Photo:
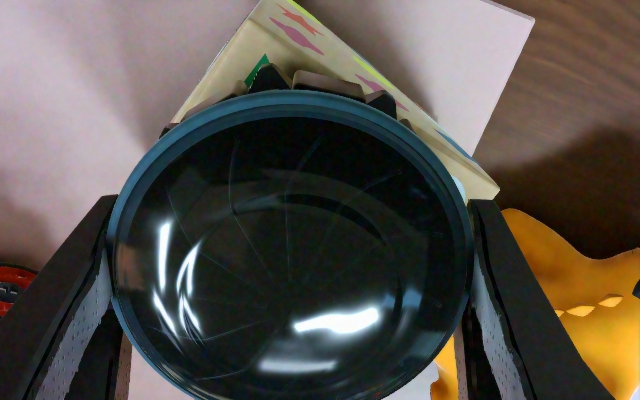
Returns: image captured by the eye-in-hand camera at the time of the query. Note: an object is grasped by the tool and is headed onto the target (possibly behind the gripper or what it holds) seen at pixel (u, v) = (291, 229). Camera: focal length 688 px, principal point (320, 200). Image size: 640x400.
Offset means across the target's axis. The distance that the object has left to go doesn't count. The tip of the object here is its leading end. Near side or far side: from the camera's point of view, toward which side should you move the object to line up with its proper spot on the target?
Far side
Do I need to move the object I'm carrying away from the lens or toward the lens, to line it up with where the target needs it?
I need to move it away from the lens.
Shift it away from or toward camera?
Away
